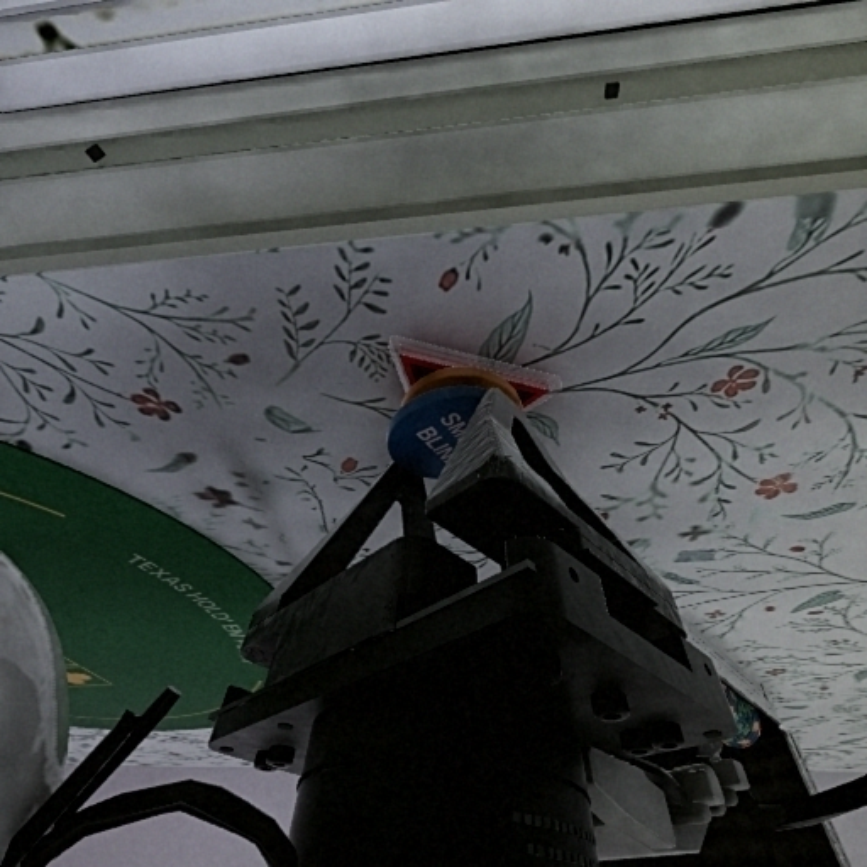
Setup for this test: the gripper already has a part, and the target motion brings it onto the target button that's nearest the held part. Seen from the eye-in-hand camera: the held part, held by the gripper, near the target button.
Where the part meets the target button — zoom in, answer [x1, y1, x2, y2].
[280, 340, 520, 580]
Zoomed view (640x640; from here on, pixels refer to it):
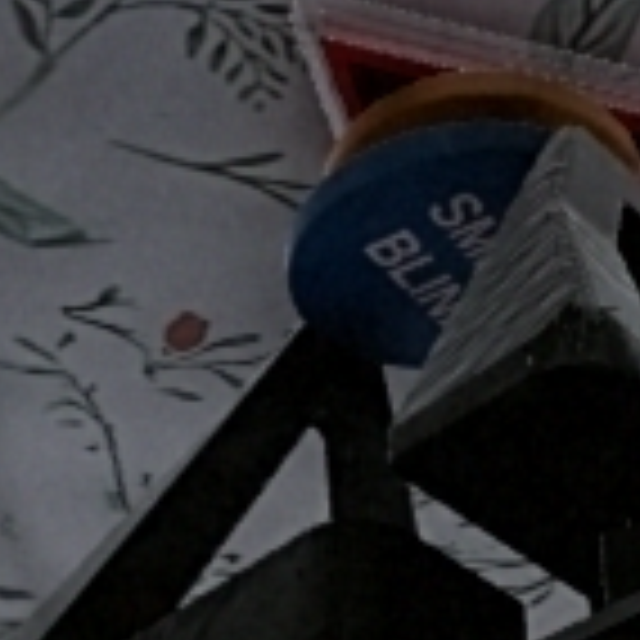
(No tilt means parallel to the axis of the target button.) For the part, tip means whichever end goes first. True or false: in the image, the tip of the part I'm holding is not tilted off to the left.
False
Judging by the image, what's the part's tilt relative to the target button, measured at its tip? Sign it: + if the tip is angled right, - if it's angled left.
-8°
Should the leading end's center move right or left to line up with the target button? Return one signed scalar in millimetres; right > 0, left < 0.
3.7
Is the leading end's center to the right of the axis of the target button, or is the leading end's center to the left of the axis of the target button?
left
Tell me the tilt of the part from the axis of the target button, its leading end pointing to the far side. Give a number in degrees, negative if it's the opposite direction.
-8
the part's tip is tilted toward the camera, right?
yes
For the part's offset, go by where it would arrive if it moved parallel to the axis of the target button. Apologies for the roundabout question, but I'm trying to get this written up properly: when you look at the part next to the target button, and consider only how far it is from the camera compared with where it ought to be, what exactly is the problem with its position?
It's too close to the camera
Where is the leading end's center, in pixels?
[458, 240]
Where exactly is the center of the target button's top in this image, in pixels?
[483, 226]
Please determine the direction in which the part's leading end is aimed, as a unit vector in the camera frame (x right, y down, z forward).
[-0.12, -0.77, 0.63]
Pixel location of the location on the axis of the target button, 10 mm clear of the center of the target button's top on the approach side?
[484, 274]
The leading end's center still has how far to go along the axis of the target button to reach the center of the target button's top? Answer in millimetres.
7.2 mm
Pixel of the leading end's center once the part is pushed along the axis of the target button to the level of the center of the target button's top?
[458, 207]
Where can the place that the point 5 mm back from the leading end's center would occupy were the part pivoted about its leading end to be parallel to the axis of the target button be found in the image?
[458, 265]
